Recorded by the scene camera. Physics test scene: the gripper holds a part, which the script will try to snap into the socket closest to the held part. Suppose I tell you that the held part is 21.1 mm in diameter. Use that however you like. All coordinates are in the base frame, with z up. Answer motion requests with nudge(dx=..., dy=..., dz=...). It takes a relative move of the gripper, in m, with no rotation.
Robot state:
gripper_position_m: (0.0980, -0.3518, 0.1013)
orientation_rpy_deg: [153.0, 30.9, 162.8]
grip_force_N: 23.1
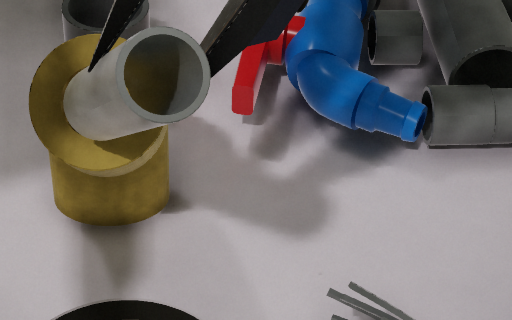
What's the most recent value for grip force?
23.1 N
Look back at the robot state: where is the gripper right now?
(0.0980, -0.3518, 0.1013)
